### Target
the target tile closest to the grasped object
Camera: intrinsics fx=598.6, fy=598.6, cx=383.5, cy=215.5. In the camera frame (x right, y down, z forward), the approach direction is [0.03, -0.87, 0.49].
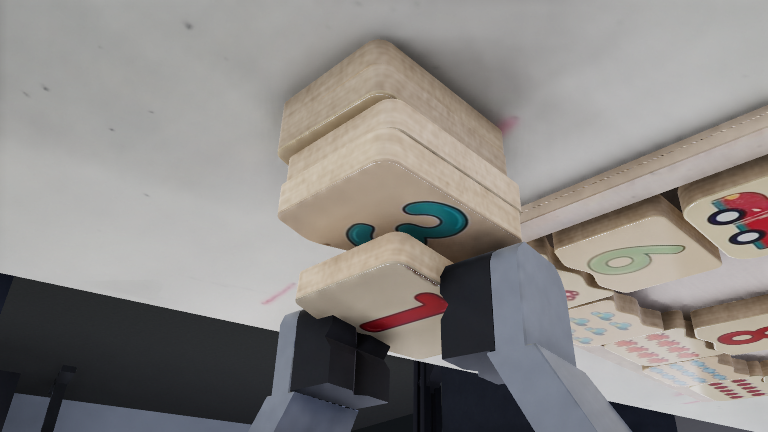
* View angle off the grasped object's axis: 64°
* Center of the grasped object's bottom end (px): (406, 291)
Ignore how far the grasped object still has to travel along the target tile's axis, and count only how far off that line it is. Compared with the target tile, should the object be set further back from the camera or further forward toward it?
Further forward
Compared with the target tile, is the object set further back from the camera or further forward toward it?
Further back
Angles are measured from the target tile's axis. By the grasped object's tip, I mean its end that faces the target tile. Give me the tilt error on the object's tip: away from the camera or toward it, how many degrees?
Away from the camera, 4°
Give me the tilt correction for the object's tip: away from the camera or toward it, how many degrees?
Toward the camera, 4°
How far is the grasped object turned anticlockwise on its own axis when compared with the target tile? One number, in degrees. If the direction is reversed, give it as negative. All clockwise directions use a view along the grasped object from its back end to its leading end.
-1
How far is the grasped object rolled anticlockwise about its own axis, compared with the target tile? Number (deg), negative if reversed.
-1
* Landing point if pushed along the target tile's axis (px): (406, 274)
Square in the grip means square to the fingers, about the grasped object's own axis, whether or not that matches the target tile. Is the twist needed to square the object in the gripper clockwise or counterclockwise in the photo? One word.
clockwise
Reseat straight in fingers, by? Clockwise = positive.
+5°
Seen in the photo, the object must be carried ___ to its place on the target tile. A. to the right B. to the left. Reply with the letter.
B
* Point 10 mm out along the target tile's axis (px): (398, 287)
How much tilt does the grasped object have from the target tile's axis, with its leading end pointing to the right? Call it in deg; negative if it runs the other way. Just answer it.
2
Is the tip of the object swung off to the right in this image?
Yes.
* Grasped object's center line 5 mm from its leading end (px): (405, 315)
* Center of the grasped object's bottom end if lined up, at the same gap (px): (399, 251)
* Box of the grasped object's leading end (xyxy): [288, 227, 521, 337]
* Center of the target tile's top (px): (399, 233)
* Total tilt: 4°
